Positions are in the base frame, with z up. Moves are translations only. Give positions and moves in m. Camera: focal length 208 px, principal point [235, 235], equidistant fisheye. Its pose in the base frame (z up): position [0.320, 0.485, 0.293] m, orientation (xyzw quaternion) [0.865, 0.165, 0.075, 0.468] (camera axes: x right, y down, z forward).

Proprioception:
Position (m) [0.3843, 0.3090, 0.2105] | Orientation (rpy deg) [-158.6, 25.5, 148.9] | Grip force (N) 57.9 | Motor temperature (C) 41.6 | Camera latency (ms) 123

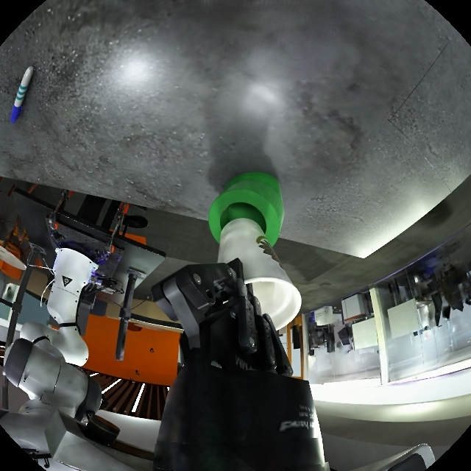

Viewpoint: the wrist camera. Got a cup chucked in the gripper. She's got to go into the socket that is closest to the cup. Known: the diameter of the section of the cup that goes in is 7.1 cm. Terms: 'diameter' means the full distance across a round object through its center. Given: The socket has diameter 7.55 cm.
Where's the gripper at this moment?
[0.3843, 0.3090, 0.2105]
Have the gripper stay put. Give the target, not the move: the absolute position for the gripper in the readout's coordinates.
[0.3843, 0.3090, 0.2105]
